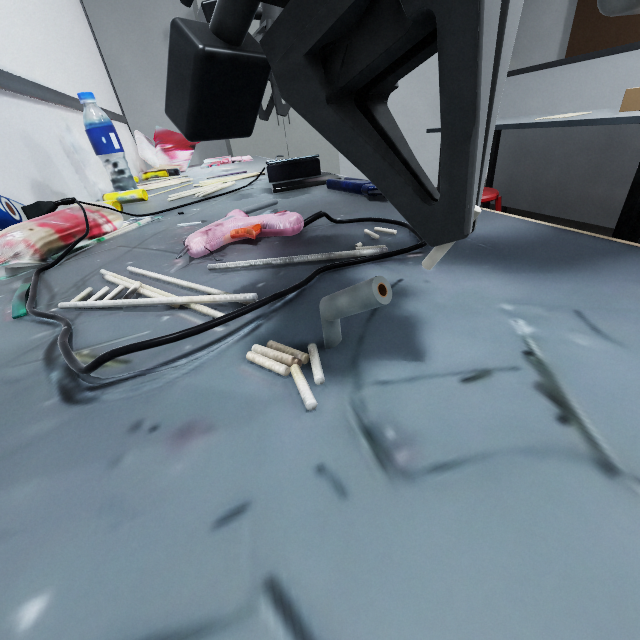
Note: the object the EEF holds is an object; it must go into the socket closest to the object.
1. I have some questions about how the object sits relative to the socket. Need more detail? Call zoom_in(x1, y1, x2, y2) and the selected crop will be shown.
zoom_in(340, 200, 470, 330)
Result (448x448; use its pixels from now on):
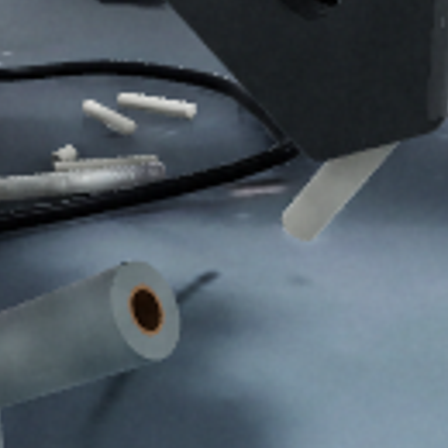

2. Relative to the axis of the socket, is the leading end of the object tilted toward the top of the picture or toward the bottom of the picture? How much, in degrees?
down, 26.6°

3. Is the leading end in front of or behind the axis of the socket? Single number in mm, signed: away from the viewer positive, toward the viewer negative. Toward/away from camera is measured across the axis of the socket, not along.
+1.5

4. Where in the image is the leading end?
[296, 229]

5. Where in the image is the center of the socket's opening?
[146, 310]

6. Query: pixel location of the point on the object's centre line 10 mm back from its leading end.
[351, 164]

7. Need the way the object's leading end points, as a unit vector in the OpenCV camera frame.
[-0.35, 0.58, 0.74]

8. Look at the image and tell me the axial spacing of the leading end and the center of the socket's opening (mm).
22.7 mm

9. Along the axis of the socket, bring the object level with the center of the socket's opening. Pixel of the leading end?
[145, 285]

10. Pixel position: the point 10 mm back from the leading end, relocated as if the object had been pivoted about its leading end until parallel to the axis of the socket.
[376, 199]
